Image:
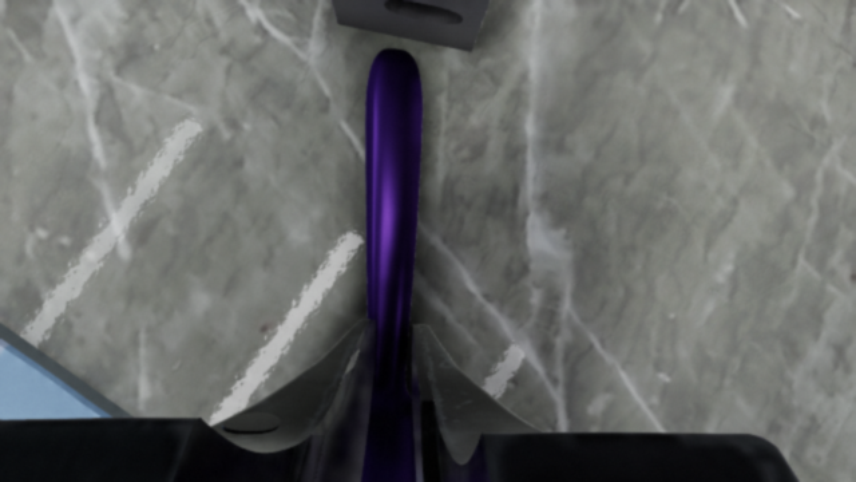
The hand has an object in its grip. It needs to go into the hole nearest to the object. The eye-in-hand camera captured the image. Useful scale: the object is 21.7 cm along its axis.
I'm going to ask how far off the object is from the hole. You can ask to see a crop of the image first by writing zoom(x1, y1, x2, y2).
zoom(250, 0, 530, 280)
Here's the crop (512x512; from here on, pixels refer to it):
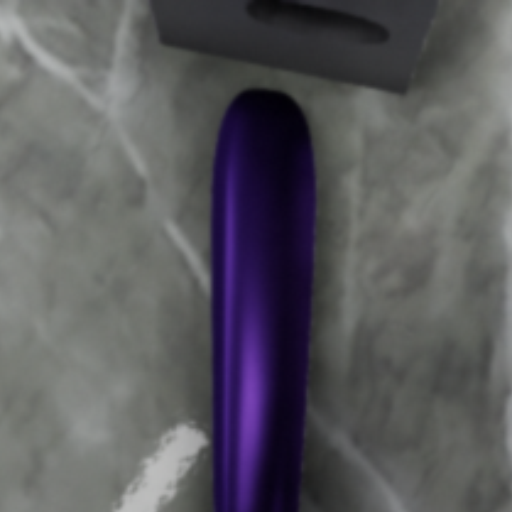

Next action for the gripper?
Tilt the object's rear end 9.0° to the left, pivoting on its leading end. Shift the object 6.3 mm to the right and 12.2 mm nearer to the camera. Then push it straight in.
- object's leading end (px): (264, 91)
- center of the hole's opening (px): (317, 22)
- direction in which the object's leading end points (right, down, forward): [0.03, -1.00, 0.01]
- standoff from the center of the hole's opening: 7.3 mm
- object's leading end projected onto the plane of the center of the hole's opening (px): (272, 48)
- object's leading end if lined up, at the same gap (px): (309, 68)
